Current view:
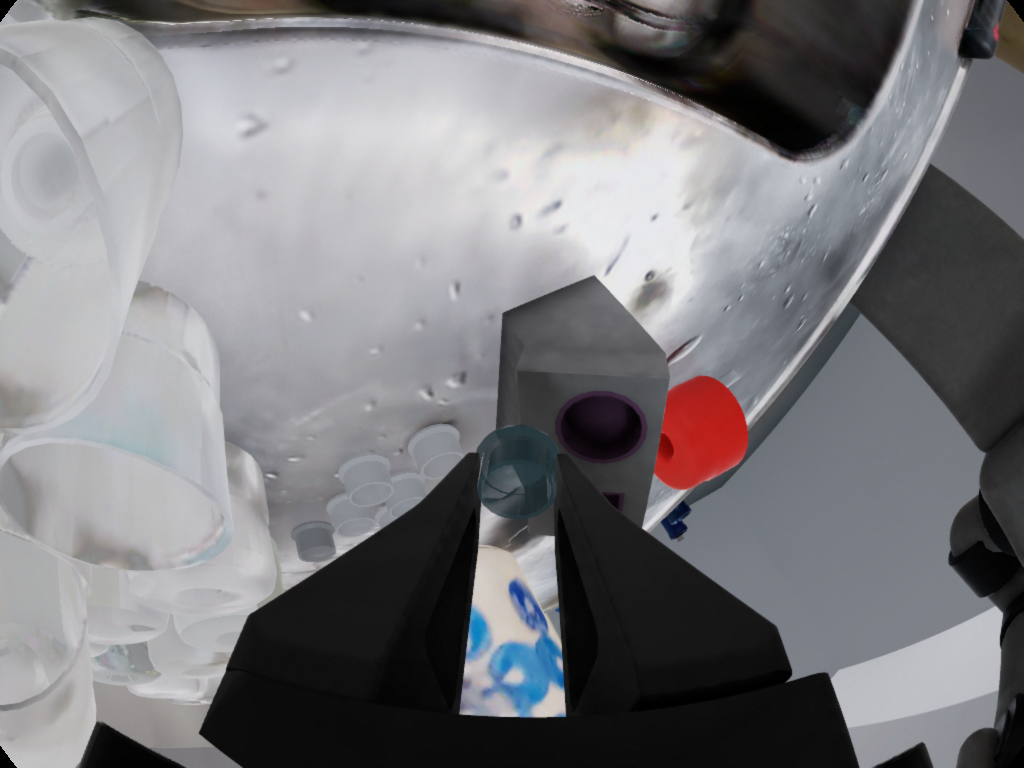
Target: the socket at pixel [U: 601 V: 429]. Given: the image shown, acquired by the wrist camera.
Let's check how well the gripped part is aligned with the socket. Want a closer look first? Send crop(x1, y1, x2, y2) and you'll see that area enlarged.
crop(380, 280, 760, 660)
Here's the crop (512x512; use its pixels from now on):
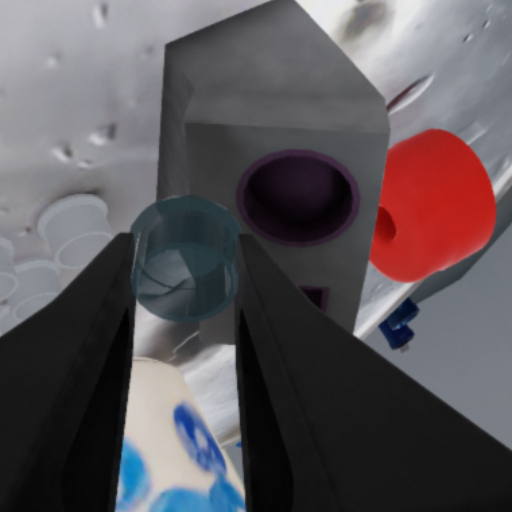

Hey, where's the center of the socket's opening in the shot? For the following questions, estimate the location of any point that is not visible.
[297, 201]

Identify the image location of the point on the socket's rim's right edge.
[351, 210]

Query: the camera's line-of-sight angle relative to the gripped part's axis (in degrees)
36 degrees

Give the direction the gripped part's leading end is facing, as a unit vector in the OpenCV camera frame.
[0.03, -0.45, 0.89]

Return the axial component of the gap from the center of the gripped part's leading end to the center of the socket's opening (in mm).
17.3 mm

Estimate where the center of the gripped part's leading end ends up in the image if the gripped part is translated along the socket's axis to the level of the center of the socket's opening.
[201, 188]

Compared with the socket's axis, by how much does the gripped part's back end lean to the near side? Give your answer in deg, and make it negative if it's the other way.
8

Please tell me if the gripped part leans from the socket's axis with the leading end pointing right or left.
Left

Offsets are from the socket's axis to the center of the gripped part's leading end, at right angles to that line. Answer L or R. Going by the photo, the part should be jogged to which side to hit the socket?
R

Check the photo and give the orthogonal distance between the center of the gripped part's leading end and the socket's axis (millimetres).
21.3 mm
